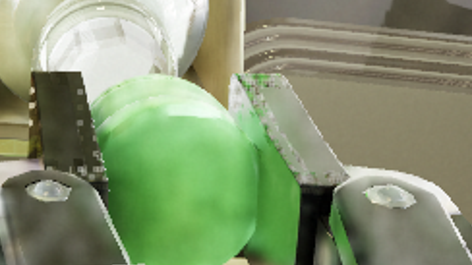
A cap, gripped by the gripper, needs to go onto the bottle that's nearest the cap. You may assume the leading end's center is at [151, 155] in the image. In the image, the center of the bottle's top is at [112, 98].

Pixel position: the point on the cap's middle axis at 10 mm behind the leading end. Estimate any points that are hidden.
[163, 177]
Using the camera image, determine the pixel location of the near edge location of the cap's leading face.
[129, 76]
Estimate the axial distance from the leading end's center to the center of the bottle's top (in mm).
9.4 mm
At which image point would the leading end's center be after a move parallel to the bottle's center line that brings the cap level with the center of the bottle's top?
[145, 134]
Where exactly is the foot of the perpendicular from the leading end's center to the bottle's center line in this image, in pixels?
[116, 116]
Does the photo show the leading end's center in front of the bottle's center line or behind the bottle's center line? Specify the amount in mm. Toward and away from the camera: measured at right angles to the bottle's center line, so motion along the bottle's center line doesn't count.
Behind, 7.2 mm
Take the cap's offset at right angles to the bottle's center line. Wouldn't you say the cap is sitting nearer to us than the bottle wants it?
No
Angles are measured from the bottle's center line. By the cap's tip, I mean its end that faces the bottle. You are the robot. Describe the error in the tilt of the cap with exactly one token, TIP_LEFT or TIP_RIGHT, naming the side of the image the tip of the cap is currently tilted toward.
TIP_LEFT
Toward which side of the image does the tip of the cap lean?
Left
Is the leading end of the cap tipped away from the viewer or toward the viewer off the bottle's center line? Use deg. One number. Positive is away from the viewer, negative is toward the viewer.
1
